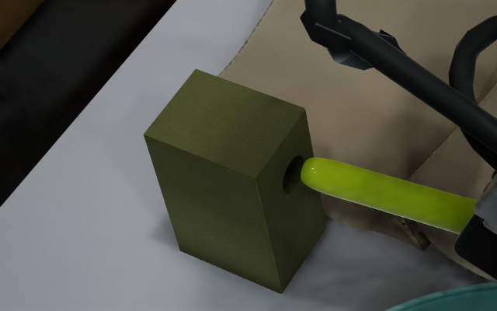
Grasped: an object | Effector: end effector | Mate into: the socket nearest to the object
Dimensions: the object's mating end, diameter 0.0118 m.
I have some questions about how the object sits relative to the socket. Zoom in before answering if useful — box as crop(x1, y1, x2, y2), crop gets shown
crop(260, 90, 440, 270)
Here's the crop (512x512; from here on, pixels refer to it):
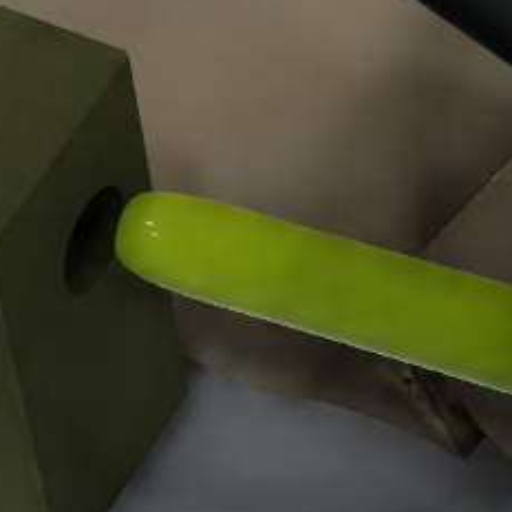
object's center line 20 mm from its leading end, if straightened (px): [274, 283]
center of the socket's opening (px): [94, 240]
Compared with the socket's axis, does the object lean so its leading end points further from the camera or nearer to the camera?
nearer
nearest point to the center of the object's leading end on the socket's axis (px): [130, 254]
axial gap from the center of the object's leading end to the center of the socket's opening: 5.1 mm
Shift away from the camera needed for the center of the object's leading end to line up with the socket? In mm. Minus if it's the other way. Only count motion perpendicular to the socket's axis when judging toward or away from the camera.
3.8
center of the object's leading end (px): [127, 227]
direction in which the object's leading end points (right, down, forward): [-0.88, -0.25, 0.40]
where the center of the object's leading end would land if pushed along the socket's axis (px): [91, 213]
